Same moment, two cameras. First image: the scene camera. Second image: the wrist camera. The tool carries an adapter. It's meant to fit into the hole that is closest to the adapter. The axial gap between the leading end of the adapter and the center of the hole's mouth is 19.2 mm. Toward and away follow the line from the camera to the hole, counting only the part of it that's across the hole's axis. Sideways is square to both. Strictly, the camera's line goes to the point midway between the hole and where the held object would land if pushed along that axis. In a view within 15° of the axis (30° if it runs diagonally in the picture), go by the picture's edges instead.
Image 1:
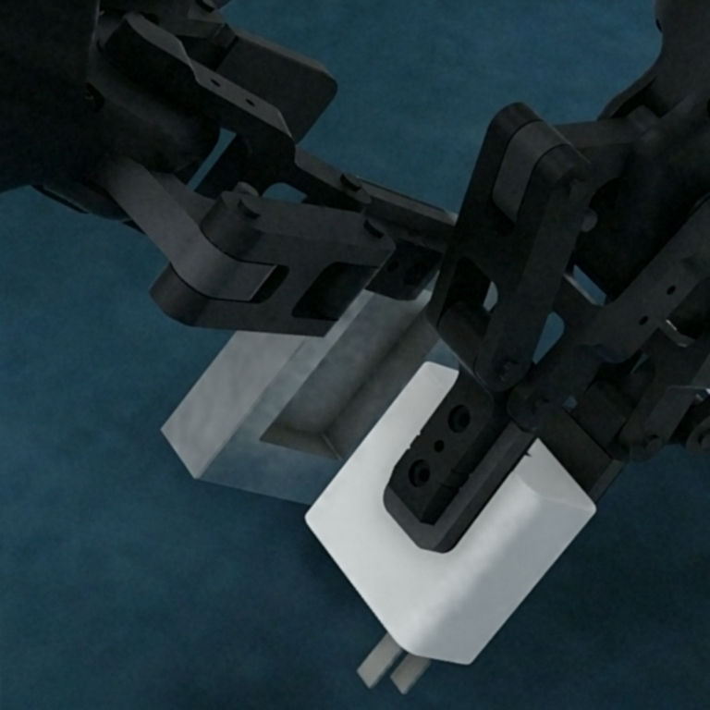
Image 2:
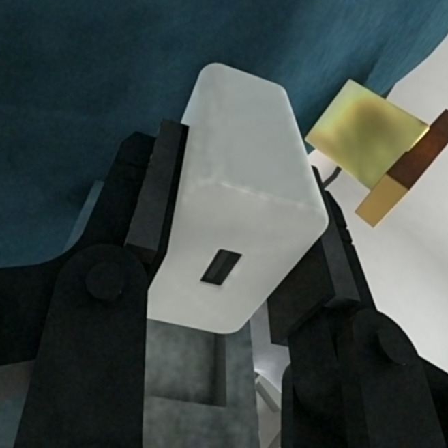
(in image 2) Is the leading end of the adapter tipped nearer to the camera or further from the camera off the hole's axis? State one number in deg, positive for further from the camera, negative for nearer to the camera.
1.2
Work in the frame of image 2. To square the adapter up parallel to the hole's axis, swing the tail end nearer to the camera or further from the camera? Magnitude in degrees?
further, 1.2°
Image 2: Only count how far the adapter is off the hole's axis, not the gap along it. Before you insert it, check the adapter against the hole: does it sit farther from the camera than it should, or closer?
Farther
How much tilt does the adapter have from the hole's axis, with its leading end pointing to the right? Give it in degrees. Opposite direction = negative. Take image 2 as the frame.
-1.0
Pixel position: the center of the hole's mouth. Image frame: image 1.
(363, 372)
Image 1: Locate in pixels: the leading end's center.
(393, 445)
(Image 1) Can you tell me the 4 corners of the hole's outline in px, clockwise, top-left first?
(387, 276), (467, 304), (340, 461), (257, 440)
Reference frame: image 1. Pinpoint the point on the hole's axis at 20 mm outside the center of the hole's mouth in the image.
(404, 425)
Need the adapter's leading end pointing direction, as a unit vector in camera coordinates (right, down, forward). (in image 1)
[-0.51, -0.62, 0.60]
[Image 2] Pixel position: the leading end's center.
(190, 242)
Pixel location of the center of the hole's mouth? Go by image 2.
(179, 298)
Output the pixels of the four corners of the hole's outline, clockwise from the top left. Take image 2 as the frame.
(146, 222), (223, 241), (226, 408), (108, 389)
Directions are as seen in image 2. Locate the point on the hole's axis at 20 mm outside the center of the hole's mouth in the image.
(198, 262)
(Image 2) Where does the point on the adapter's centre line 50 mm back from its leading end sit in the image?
(257, 118)
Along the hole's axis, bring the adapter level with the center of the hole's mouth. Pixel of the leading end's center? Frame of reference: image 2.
(173, 277)
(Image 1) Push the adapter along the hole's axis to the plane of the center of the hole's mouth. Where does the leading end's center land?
(354, 394)
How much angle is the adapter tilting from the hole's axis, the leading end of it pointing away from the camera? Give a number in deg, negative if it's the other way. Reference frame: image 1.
1.1
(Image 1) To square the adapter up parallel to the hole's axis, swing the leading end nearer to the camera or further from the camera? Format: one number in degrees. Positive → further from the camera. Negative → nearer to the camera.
-1.1
